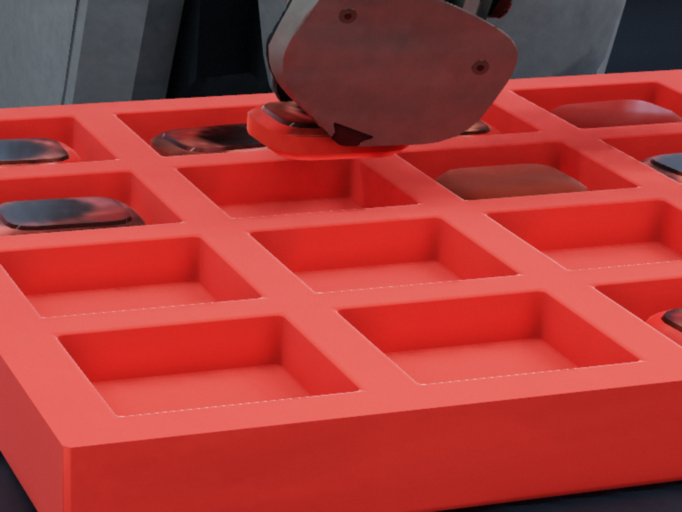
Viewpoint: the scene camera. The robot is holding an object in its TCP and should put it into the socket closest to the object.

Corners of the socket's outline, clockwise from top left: (170, 167), (351, 155), (425, 203), (232, 217)
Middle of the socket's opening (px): (295, 184)
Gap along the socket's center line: 10 mm
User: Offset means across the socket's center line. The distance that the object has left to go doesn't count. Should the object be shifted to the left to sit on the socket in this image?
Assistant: Yes
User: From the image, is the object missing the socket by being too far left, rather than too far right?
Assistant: No
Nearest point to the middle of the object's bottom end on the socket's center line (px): (296, 148)
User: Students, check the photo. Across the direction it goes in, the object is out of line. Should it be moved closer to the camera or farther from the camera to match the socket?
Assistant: Closer
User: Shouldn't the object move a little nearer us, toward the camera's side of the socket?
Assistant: Yes
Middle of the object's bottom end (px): (327, 146)
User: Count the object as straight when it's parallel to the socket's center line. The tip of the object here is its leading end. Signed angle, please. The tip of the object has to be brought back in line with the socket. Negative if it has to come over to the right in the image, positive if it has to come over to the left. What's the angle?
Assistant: -2.1°
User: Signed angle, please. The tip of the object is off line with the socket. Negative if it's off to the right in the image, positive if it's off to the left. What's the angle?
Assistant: 2.1°
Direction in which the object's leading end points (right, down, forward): [-0.07, 0.95, 0.29]
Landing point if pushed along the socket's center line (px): (325, 182)
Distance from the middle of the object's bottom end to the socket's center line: 9 mm
